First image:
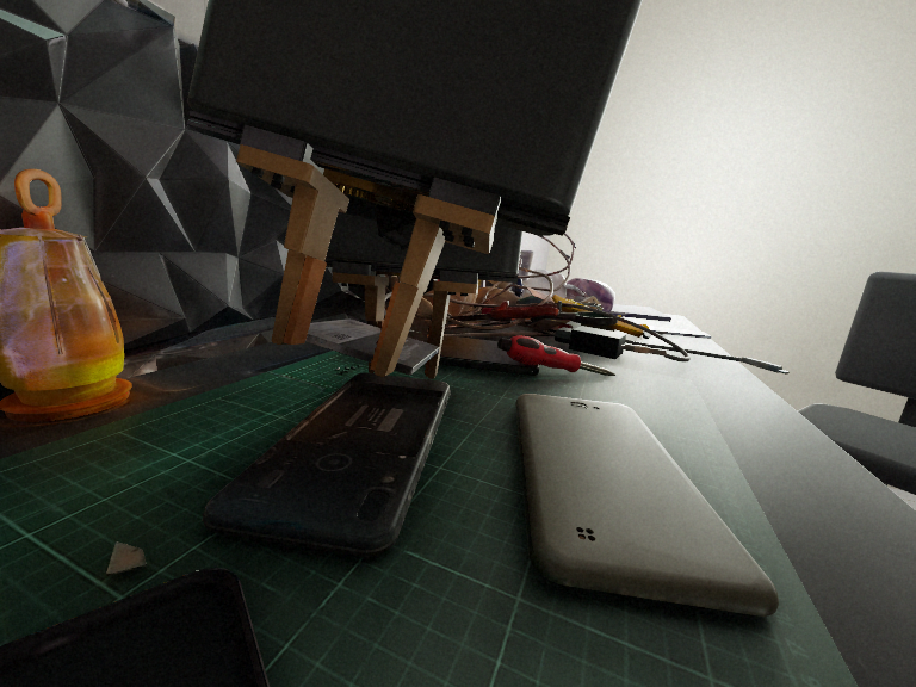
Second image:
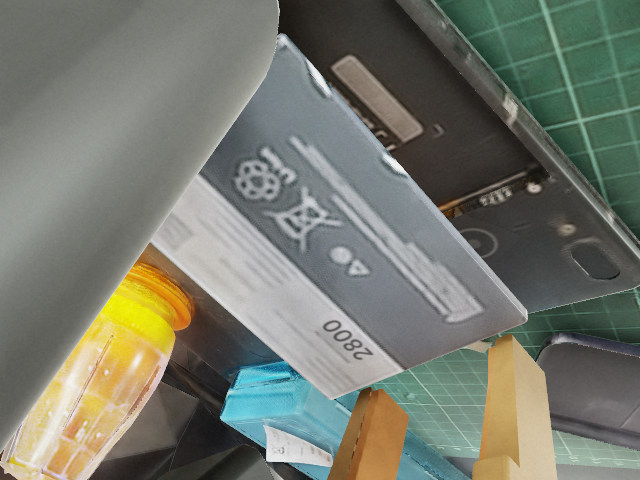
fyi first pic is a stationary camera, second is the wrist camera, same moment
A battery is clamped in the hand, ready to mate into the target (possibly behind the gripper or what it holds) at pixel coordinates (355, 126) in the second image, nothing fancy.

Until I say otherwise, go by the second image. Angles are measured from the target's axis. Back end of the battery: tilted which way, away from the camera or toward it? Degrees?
Toward the camera, 14°

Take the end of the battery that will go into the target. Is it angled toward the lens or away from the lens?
Away from the lens

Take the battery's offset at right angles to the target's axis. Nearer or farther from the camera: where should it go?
nearer

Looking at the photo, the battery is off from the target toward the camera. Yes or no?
No

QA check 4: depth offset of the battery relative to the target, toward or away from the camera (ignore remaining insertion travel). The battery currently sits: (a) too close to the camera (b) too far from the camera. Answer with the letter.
b

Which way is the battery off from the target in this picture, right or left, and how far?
Right, 1 mm
